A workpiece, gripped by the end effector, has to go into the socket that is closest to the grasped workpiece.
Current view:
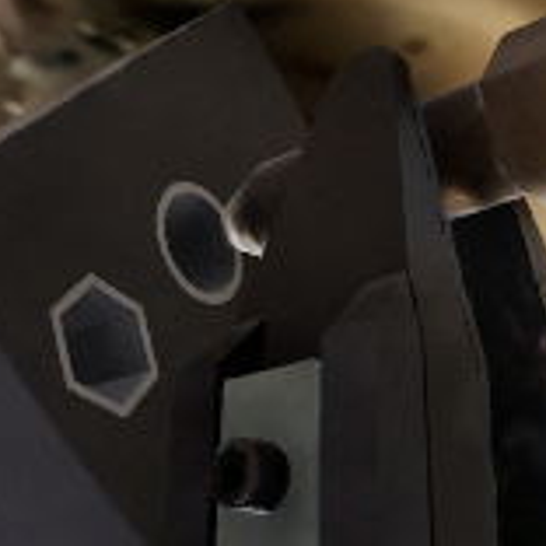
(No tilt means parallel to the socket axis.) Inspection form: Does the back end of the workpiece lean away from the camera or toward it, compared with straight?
The back end leans 10° toward the camera.
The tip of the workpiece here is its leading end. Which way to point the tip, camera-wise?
Toward the camera.
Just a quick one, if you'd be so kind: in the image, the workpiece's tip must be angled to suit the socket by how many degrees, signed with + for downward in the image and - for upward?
+2°
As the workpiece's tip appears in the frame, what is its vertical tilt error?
Tip tilted up
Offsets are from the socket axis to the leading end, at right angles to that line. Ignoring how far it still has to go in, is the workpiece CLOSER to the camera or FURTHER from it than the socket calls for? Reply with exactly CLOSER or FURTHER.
CLOSER
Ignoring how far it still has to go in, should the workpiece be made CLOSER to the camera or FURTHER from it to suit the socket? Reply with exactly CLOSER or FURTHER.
FURTHER
